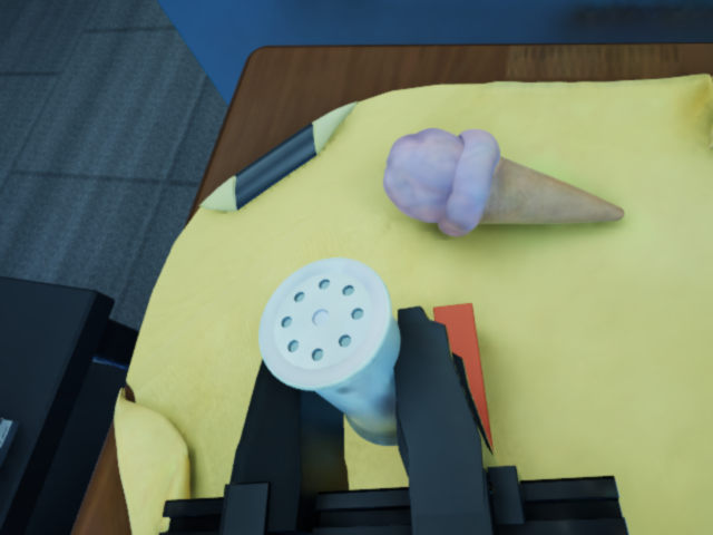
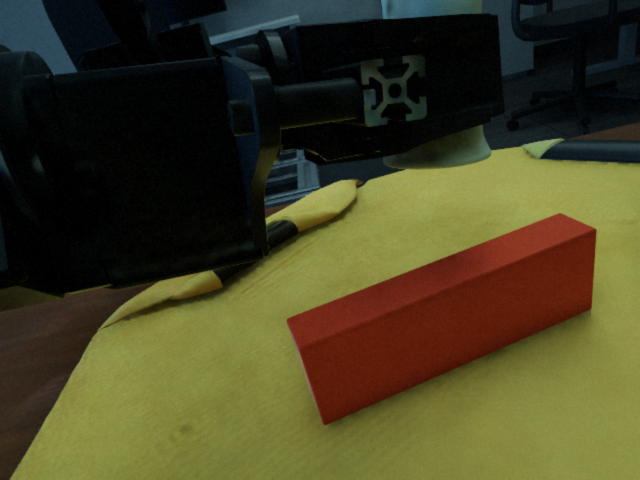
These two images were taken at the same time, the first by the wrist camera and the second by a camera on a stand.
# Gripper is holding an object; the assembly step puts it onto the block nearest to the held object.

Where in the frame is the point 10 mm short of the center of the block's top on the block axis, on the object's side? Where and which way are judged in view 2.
(439, 240)
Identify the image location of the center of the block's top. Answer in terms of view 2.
(443, 272)
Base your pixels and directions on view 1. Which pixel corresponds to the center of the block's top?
(469, 438)
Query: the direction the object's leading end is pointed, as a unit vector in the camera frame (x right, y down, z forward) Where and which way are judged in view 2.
[0.11, 0.94, 0.32]
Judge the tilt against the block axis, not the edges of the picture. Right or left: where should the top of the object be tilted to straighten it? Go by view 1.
right
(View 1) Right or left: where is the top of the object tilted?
left
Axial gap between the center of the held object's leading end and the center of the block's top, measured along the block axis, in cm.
2.36 cm
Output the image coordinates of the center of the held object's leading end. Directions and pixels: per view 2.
(435, 159)
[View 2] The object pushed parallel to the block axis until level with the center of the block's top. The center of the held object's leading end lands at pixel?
(443, 231)
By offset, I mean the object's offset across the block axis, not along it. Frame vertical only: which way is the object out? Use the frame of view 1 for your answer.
Toward the top
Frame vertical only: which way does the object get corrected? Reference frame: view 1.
Toward the bottom
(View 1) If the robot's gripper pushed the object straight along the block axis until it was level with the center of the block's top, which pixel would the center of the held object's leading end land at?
(404, 403)
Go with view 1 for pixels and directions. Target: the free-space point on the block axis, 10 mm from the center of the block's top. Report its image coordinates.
(468, 435)
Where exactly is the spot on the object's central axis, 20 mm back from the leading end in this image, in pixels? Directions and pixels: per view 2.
(433, 86)
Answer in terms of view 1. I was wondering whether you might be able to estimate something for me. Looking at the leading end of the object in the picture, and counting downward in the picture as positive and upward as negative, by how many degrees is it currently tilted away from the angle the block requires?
+8.6°
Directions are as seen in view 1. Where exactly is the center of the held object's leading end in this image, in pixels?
(392, 391)
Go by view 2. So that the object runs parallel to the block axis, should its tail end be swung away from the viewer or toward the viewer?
Toward
